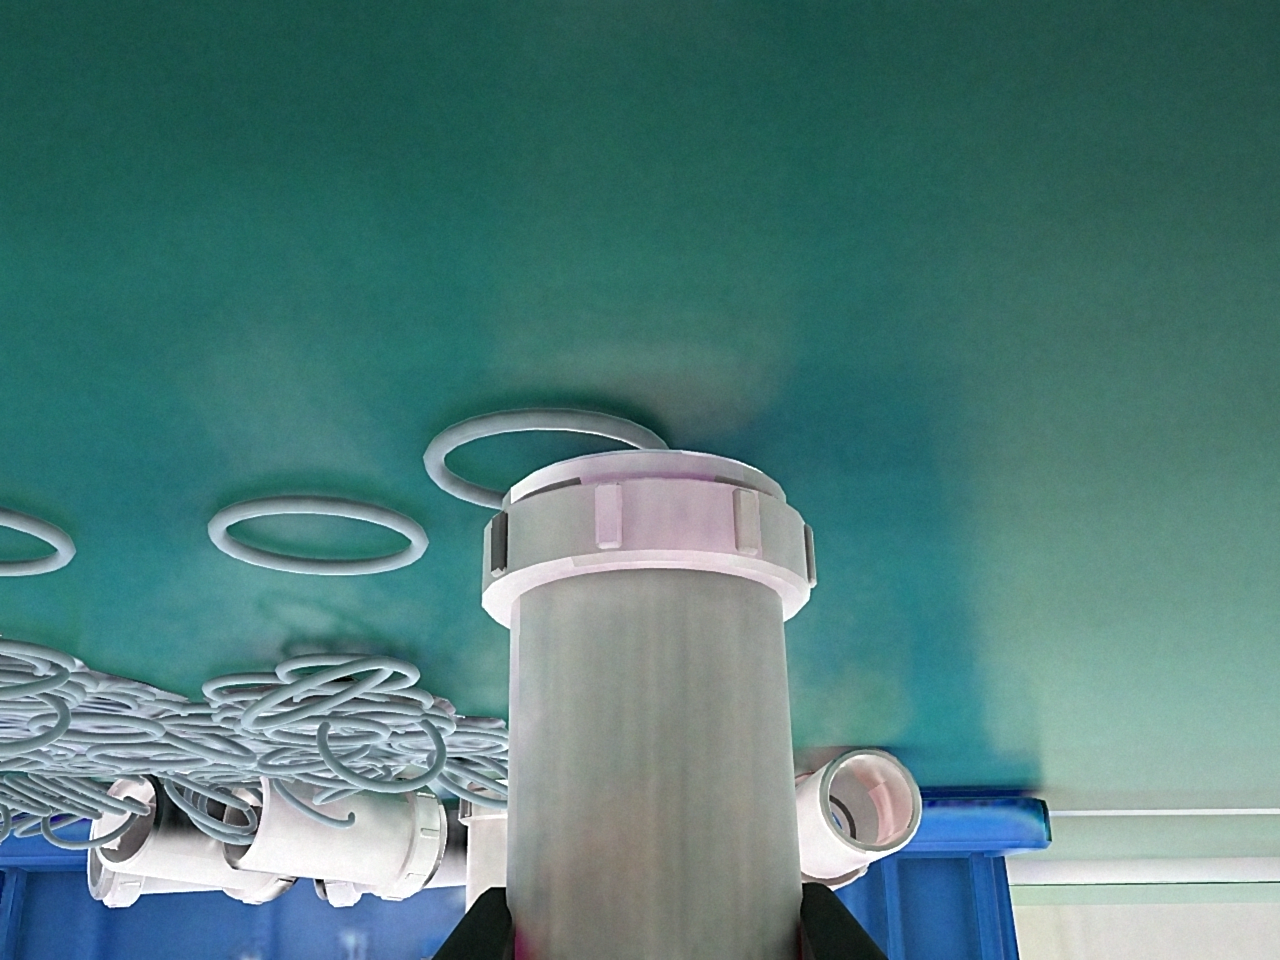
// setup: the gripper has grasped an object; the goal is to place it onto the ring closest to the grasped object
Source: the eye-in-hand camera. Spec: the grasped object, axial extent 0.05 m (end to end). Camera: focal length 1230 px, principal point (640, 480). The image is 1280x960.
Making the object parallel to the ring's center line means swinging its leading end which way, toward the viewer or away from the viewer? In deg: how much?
1° toward

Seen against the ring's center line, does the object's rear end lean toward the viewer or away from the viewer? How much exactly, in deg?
1° toward

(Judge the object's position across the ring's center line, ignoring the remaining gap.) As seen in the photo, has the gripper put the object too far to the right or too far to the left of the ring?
It has put it too far to the right.

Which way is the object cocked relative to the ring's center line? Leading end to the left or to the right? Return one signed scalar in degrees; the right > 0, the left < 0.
-1

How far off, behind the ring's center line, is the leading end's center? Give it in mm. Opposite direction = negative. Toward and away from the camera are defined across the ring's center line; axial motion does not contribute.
-2.8

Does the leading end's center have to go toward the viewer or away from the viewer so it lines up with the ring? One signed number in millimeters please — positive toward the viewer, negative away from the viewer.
-2.8

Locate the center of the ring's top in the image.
(549, 473)

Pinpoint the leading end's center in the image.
(643, 501)

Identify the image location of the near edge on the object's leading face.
(649, 445)

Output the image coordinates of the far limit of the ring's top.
(553, 515)

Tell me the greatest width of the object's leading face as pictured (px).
283

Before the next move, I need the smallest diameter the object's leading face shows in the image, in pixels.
102

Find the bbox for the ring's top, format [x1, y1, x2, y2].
[423, 422, 673, 515]

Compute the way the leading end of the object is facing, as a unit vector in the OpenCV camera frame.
[-0.02, -0.93, 0.37]

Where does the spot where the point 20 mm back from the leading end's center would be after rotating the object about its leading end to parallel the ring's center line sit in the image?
(646, 714)
